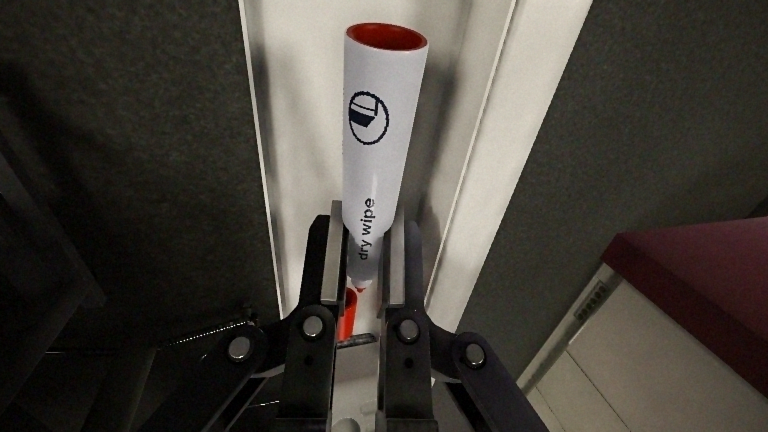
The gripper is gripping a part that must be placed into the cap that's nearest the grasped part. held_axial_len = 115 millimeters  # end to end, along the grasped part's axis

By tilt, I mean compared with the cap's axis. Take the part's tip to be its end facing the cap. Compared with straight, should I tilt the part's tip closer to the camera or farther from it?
Closer to the camera.
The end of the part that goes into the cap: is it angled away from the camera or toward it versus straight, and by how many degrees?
Away from the camera, 12°
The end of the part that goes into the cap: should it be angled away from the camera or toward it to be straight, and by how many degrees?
Toward the camera, 12°
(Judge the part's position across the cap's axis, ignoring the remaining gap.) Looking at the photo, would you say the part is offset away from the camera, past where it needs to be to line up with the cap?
No
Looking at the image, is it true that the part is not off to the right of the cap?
No
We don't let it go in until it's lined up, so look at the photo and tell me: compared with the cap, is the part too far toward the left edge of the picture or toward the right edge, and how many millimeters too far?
Toward the right edge, 8.9 mm
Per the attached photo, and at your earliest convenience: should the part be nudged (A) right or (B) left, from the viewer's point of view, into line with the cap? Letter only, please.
B
